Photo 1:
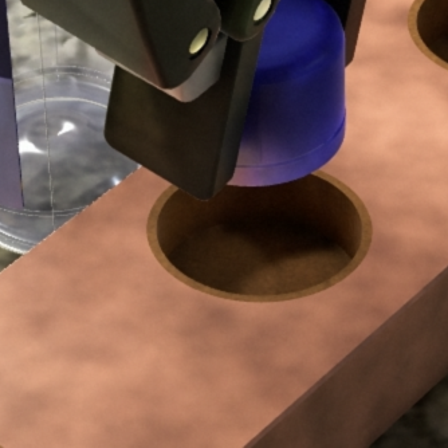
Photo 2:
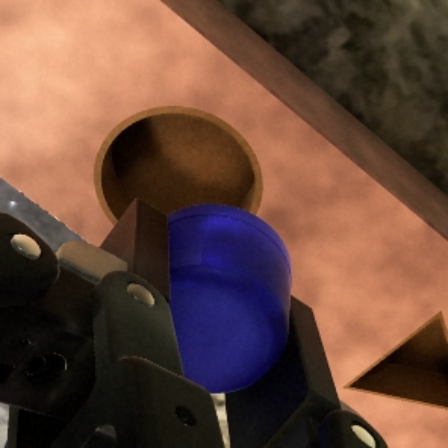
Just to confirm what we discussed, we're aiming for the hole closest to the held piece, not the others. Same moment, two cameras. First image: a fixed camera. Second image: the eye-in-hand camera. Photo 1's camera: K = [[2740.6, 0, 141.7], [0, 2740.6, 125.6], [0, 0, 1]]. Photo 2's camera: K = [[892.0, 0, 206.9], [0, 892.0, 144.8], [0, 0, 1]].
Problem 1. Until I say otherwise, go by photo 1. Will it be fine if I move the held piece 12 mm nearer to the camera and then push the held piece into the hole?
No. That move goes the wrong way. Move the held piece 12 mm further from the camera. Then push it straight in.
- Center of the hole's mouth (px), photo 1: (259, 228)
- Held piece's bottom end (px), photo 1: (251, 129)
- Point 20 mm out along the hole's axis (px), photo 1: (260, 138)
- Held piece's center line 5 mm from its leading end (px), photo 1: (251, 105)
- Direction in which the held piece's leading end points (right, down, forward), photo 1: [0.03, 0.80, 0.61]
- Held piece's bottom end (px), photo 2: (215, 268)
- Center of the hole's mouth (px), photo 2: (177, 184)
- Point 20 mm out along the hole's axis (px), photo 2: (165, 229)
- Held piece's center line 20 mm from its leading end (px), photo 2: (204, 332)
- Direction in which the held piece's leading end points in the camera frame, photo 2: [0.10, -0.45, 0.89]
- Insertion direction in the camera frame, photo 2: [0.10, -0.44, 0.89]
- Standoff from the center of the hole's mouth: 31 mm
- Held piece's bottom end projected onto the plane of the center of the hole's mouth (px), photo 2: (227, 193)
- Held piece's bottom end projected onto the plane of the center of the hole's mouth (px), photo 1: (250, 271)

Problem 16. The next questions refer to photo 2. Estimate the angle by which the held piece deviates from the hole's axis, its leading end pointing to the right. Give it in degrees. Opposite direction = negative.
0
